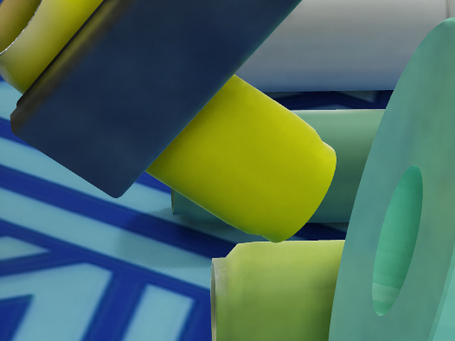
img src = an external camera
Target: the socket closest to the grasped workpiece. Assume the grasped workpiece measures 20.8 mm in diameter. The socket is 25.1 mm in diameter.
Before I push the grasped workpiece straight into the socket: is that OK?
No. Swing the grasped workpiece's tail end 17.7° down in the image and 11.5° farther from the camera, pivoting on its leading end. Move the grasped workpiece 0.37 cm down in the image and 0.45 cm closer to the camera. Then slide it straight in.
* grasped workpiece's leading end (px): [300, 194]
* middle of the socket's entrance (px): [397, 240]
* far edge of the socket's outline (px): [379, 236]
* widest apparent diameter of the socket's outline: 155 px
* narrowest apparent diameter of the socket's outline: 37 px
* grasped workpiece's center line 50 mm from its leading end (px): [53, 35]
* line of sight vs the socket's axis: 76.3°
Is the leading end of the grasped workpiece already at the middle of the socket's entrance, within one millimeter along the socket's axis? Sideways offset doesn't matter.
no
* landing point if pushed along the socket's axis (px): [396, 216]
